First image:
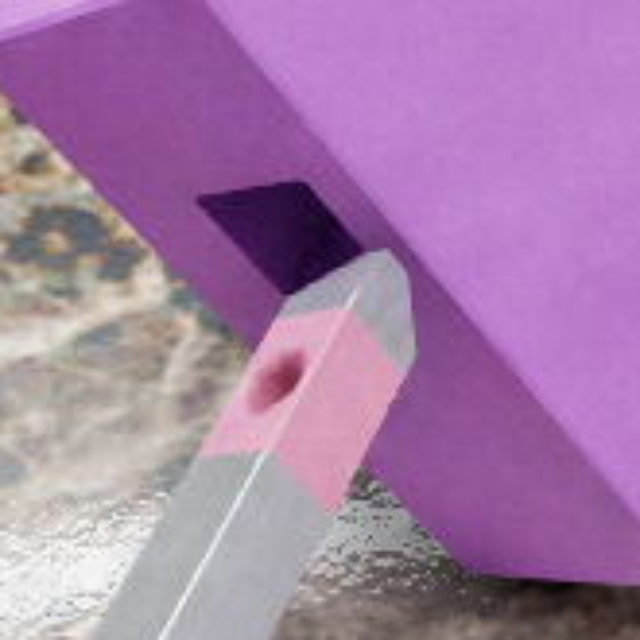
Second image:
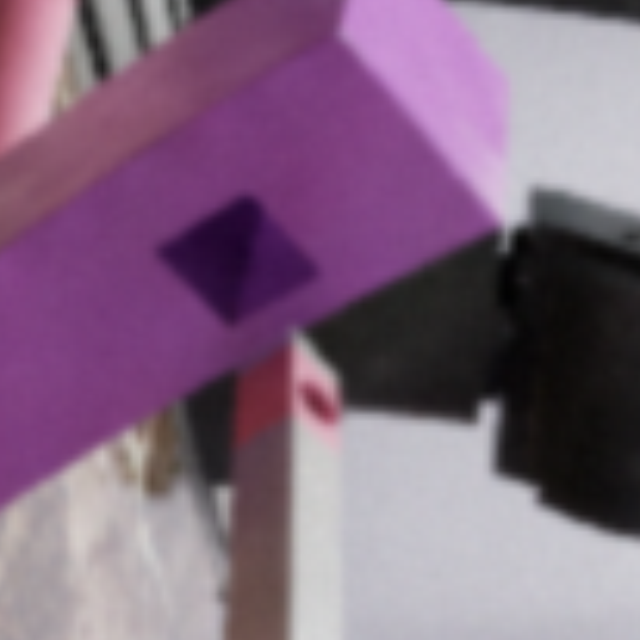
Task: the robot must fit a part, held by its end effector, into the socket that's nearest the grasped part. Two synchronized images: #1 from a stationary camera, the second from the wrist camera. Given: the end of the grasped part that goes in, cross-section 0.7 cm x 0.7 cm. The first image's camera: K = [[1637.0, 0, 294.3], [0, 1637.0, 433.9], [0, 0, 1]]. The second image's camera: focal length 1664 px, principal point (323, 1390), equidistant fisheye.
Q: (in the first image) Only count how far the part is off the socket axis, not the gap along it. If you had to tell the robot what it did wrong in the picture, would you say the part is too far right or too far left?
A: I'd say it's too far right.
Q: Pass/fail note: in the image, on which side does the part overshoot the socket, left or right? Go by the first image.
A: Right
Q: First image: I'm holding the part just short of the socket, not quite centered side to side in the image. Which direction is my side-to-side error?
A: Rightward.
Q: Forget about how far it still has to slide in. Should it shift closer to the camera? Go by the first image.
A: No
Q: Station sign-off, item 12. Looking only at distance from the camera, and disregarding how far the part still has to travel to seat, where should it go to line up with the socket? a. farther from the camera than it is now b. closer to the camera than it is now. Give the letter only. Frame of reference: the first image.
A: a
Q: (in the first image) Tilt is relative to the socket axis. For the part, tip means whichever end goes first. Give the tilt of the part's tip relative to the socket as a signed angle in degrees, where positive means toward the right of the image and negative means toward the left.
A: +1.5°
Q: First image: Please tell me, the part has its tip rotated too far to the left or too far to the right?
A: Too far to the right.
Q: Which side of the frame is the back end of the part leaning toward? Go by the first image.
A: Left
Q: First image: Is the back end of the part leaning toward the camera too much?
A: Yes
